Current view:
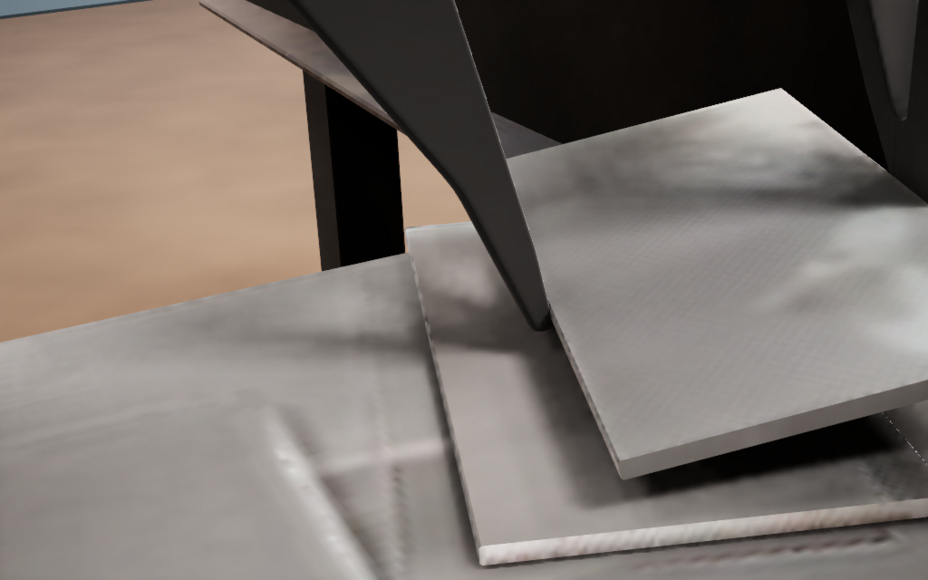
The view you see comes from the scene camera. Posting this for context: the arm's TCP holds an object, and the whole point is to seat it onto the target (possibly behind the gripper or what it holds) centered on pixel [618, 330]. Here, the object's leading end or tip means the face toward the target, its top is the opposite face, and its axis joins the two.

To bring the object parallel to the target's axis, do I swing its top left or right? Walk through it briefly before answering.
Leading end at (722, 245)
10 mm back along its center line: (713, 187)
If it were straight, that would be at (724, 185)
The difference has a component of 10.9 px left
At about 6.48 px/mm, that's 10.9 / 6.48 = 1.7 mm
Its top leans asin(1.7 / 10) = 10° that way, so its leading end points right
Final answer: Right
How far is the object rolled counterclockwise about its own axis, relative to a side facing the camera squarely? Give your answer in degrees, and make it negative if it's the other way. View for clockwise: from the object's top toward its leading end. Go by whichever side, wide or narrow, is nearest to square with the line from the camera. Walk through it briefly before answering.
Across its leading end, its midline runs from (539, 292) to (903, 197)
Square to the camera, that would run from (536, 274) to (917, 214)
So it's rolled about 13° counterclockwise
Final answer: 13
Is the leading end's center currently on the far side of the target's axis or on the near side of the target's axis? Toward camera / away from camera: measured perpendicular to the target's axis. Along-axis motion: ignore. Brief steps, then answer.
Leading end at (722, 245), target at (618, 330)
Gap along the axis ≈ 13.1 mm
Pushed straight on, it lands at (719, 319)
Its miss has a component of 13.1 px to the far side
Scale that way ≈ 2.56 px/mm
Offset = 13.1 / 2.56 = 5.1 mm
Final answer: Far side
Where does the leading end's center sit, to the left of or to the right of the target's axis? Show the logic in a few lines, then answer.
Leading end at (722, 245), target at (618, 330)
Gap along the axis ≈ 13.1 mm
Pushed straight on, it lands at (719, 319)
Its miss has a component of 101.4 px right
Scale that way ≈ 6.21 px/mm
Offset = 101.4 / 6.21 = 16.3 mm
Final answer: Right
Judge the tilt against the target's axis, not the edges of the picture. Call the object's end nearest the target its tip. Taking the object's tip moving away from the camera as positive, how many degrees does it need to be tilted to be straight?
-4°
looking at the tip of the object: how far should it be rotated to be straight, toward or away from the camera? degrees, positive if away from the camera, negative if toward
-4°
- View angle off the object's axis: 65°
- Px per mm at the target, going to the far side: 2.6
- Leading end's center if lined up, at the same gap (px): (618, 255)
